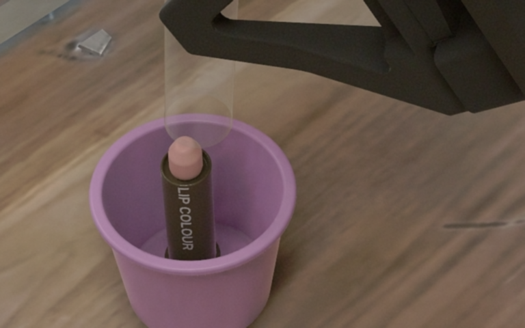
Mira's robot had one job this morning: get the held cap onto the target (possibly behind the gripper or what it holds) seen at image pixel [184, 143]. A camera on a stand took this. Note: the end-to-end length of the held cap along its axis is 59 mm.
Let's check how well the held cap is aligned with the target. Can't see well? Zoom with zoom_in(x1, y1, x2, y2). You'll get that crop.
zoom_in(100, 10, 280, 190)
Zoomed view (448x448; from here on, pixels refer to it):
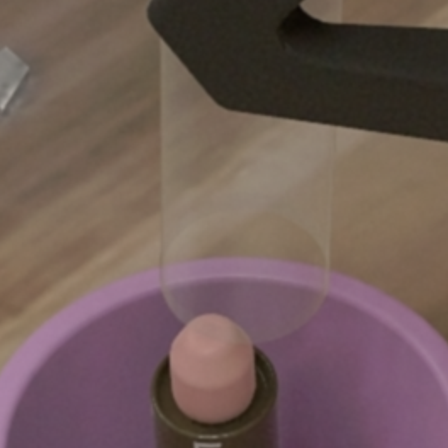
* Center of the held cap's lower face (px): (244, 275)
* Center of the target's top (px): (209, 330)
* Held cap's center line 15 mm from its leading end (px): (247, 183)
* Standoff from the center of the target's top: 13.2 mm
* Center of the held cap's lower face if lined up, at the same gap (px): (203, 252)
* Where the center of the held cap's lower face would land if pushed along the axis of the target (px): (249, 353)
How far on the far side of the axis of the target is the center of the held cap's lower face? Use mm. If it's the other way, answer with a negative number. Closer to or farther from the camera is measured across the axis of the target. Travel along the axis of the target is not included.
-3.9
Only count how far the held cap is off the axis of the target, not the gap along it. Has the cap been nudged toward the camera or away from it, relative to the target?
Toward it
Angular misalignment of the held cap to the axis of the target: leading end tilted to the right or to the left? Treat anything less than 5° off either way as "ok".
ok
